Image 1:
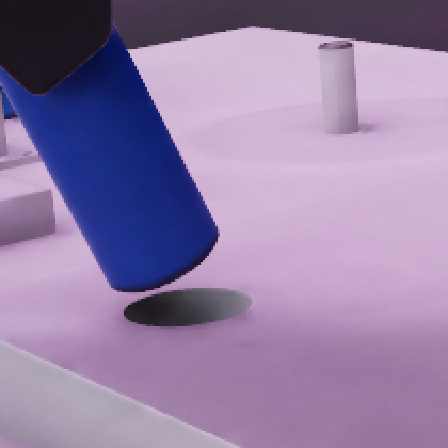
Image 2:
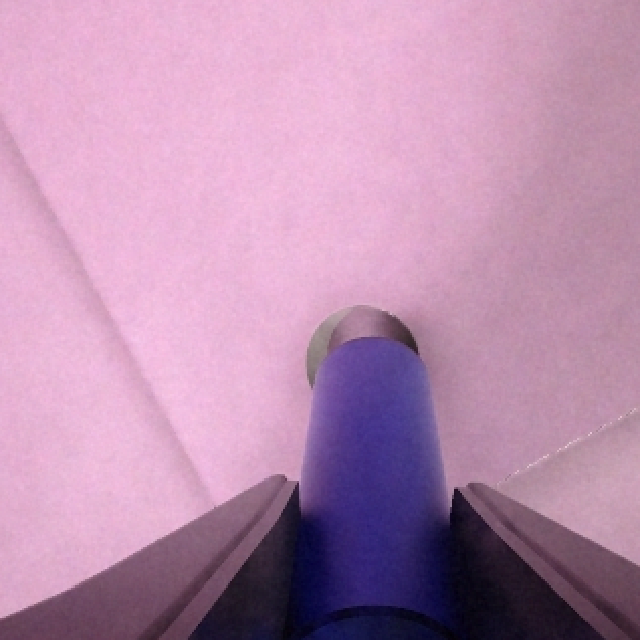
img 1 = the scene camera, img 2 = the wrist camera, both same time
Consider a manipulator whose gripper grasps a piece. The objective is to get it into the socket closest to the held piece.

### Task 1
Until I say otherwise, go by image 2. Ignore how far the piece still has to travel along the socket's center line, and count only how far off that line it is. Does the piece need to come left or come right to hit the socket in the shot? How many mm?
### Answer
Left, 3 mm
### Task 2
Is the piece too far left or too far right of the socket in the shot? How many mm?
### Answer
Right, 3 mm
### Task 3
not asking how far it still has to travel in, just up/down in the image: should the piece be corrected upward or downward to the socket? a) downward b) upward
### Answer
b
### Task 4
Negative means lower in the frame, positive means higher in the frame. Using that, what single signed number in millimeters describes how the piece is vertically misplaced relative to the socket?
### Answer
-2 mm
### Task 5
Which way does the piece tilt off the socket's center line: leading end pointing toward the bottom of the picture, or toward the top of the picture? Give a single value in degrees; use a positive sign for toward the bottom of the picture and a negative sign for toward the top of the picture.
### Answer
-20
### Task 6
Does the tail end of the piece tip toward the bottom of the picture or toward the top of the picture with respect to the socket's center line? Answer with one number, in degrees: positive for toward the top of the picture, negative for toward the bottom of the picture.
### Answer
-20
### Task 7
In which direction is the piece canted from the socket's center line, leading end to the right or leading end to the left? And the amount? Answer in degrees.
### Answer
left, 10°
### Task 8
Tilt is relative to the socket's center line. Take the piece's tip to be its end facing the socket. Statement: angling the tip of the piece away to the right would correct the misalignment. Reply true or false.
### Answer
true
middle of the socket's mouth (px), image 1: (188, 305)
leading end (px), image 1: (165, 258)
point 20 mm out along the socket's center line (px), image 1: (174, 158)
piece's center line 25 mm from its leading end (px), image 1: (79, 96)
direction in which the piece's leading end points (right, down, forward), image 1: [0.41, 0.82, 0.40]
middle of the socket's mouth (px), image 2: (362, 363)
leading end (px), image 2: (372, 388)
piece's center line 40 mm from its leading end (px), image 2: (374, 604)
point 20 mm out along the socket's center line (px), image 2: (331, 380)
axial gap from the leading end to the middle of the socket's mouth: 7 mm
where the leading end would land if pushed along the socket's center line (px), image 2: (381, 381)
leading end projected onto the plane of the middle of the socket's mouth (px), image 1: (170, 313)
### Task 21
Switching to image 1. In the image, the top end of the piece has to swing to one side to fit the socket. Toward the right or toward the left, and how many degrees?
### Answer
Toward the right, 20°
